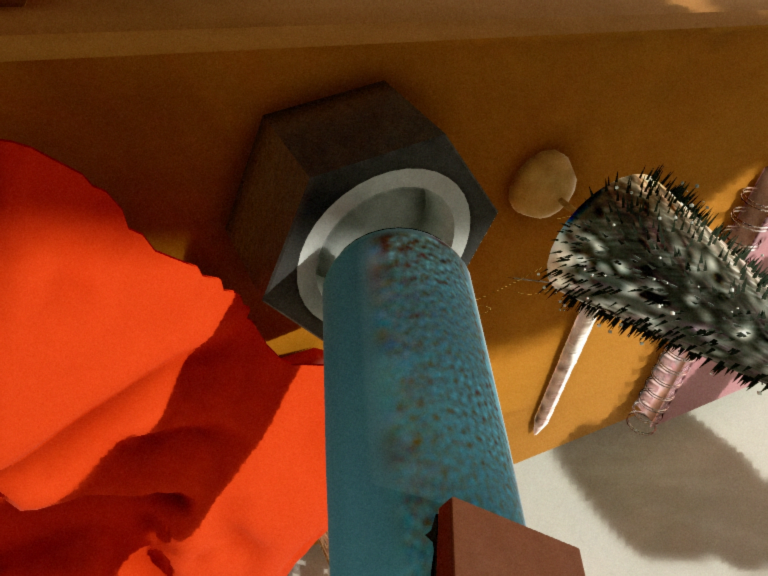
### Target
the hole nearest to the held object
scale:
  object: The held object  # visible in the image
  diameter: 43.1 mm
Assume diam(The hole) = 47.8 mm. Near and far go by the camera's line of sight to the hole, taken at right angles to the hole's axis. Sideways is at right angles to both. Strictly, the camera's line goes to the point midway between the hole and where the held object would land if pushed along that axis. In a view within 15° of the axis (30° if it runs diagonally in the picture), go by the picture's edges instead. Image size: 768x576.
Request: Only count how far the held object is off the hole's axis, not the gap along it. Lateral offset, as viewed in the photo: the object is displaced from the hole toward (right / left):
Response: Left
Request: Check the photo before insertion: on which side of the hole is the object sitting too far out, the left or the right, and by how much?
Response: The left, 2.5 mm
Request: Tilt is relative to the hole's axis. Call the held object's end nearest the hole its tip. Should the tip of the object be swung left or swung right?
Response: It should be swung left.
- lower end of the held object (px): (394, 276)
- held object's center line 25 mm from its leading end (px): (402, 340)
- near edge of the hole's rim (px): (352, 208)
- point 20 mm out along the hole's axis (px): (419, 294)
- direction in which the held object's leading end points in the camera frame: [-0.07, -0.70, 0.71]
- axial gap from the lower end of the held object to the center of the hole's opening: 9.9 mm
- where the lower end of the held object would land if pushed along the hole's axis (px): (379, 257)
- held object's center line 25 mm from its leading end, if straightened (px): (436, 331)
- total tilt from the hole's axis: 22°
